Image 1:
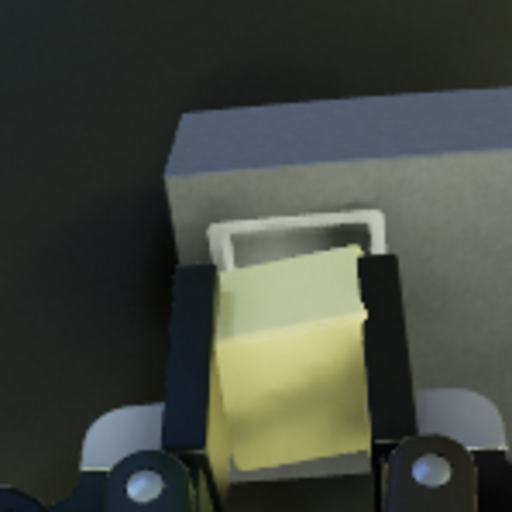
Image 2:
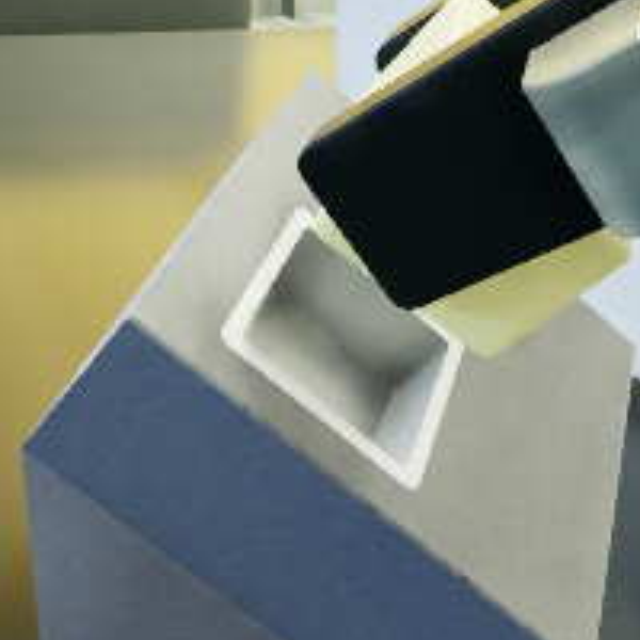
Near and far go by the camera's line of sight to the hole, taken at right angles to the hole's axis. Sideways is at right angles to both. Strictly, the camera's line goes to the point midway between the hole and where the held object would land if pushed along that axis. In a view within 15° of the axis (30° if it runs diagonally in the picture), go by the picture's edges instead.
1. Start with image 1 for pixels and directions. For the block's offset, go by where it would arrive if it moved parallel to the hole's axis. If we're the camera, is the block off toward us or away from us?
toward us
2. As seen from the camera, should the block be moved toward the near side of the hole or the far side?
far
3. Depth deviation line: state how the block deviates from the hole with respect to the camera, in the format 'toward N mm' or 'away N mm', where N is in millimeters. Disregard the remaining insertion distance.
toward 5 mm
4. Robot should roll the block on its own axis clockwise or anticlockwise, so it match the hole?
clockwise
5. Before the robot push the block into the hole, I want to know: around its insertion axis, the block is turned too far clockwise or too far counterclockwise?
Too far counterclockwise
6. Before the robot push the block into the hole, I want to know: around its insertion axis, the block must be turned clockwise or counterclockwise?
Clockwise
